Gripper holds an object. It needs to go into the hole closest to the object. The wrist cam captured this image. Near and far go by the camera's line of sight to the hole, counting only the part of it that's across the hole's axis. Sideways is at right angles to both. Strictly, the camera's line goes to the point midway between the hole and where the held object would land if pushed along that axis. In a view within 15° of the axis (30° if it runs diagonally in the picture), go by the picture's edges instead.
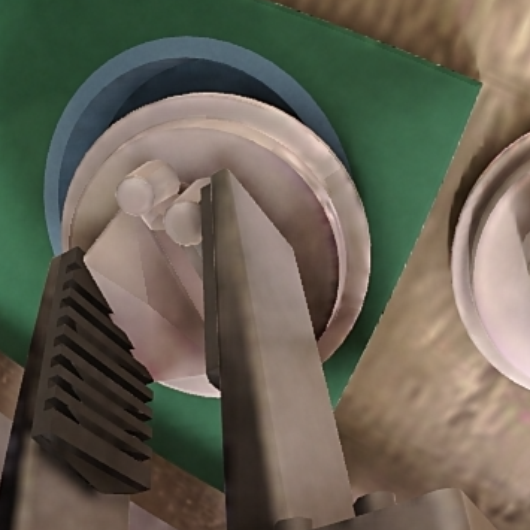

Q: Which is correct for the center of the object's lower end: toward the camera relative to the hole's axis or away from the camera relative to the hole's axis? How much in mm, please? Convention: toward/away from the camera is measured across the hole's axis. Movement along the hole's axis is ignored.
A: toward, 7.9 mm
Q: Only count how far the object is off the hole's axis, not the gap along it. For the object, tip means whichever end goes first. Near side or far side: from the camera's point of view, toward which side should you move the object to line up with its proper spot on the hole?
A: Far side
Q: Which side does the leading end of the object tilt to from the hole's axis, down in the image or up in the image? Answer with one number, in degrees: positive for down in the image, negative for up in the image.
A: -7
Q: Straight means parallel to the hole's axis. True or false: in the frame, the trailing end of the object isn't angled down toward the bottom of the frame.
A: False
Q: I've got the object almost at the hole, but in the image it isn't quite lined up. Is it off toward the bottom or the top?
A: bottom
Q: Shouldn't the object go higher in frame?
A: Yes
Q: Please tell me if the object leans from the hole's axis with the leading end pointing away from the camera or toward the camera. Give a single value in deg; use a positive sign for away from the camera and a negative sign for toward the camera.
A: 8
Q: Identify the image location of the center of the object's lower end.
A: [211, 250]
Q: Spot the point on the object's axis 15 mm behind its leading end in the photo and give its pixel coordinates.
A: [192, 273]
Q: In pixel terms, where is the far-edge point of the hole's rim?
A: [75, 270]
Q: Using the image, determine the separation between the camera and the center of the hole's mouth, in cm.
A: 15.3 cm
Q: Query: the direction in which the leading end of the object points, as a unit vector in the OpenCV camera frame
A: [0.24, -0.20, 0.95]
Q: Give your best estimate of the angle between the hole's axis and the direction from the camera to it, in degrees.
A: 29°
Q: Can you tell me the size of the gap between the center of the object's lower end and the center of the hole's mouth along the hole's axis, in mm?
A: 9.7 mm
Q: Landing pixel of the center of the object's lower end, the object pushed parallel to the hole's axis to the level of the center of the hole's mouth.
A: [229, 240]
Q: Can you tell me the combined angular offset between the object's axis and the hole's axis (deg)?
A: 10°
